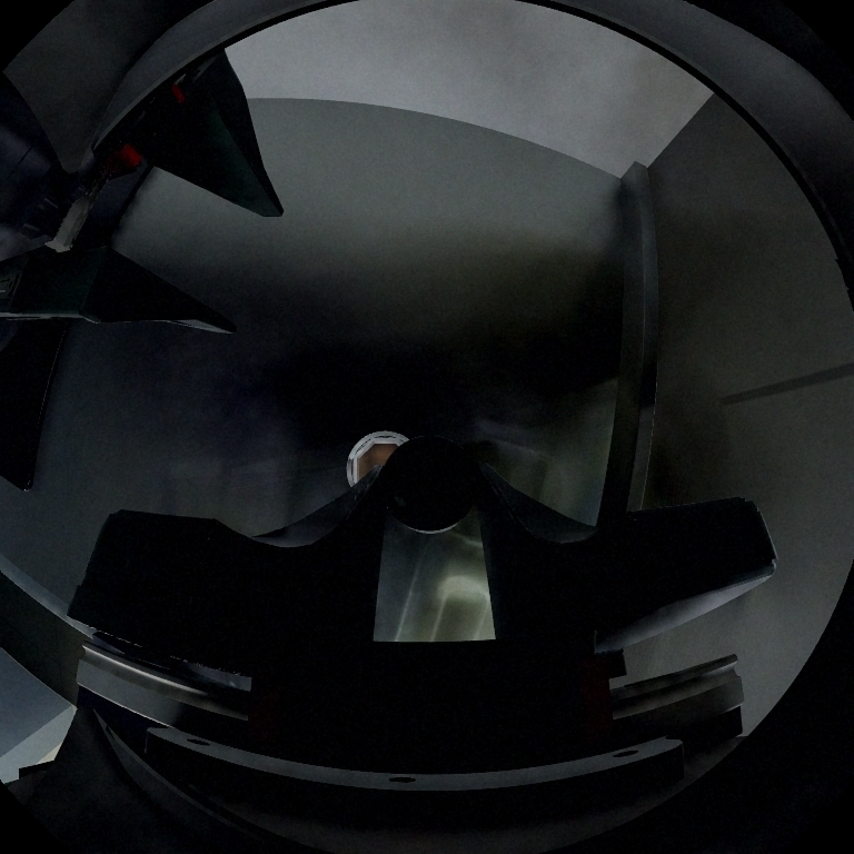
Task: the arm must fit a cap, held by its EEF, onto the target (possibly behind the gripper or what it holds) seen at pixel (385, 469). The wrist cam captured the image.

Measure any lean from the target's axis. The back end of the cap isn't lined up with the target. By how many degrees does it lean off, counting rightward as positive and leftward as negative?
-9°
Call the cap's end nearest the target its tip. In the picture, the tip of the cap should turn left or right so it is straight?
left
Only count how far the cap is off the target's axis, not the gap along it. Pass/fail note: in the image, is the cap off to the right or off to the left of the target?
Off to the right
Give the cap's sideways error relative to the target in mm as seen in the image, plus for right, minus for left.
+19 mm
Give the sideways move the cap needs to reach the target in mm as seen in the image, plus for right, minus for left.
-19 mm
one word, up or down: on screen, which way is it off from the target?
down
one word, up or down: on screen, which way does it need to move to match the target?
up
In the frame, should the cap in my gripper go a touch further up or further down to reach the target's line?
up
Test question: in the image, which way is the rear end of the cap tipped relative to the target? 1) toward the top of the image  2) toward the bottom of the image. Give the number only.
1
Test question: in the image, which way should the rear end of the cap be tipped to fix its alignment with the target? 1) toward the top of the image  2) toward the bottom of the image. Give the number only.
2
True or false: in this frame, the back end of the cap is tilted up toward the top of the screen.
True
